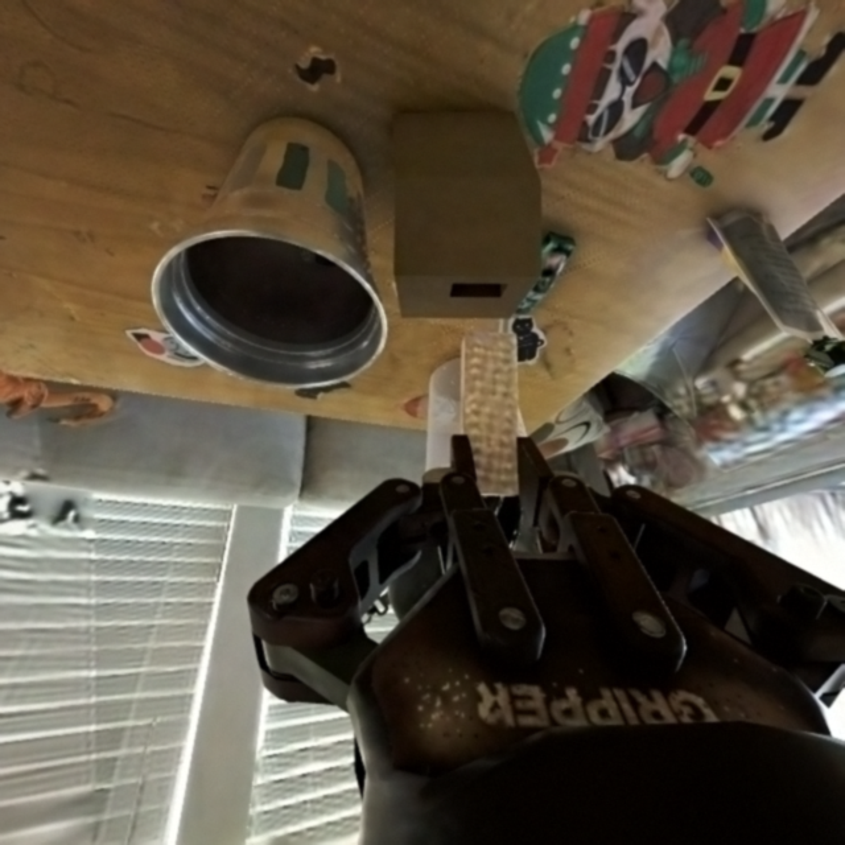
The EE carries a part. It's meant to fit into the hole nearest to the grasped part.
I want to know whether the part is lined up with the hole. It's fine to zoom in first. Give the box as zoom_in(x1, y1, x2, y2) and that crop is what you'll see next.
zoom_in(310, 210, 650, 550)
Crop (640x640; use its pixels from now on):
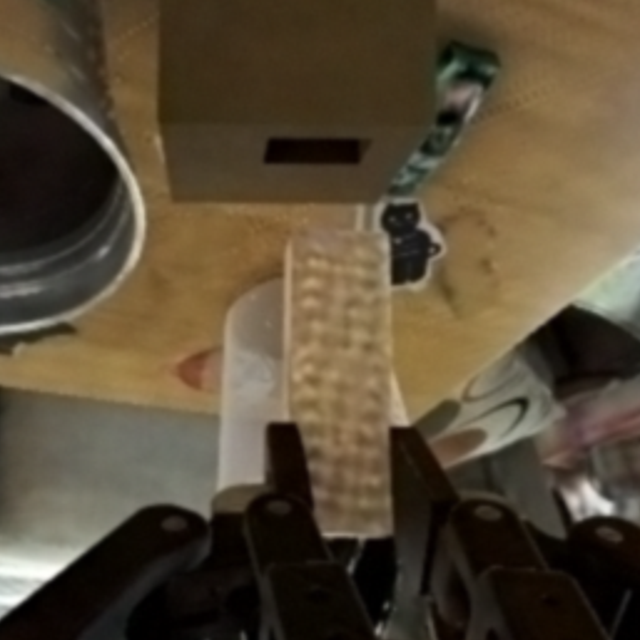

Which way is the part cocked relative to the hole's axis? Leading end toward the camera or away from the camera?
Away

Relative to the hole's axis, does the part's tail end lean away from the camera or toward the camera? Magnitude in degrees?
Toward, 10 deg

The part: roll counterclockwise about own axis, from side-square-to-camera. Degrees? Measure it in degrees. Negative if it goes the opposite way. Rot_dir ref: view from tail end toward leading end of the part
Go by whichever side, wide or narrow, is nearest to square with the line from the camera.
-11

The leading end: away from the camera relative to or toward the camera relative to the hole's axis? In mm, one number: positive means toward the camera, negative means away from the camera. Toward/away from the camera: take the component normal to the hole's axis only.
2.9

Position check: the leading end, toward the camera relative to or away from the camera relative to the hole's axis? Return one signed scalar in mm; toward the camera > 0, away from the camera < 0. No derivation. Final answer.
2.9
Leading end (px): [335, 242]
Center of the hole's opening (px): [315, 151]
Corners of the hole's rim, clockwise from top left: [267, 137], [373, 138], [359, 164], [262, 163]
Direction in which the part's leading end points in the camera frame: [0.04, -0.97, 0.22]
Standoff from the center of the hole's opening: 25.4 mm
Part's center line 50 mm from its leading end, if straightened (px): [335, 435]
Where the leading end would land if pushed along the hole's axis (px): [335, 146]
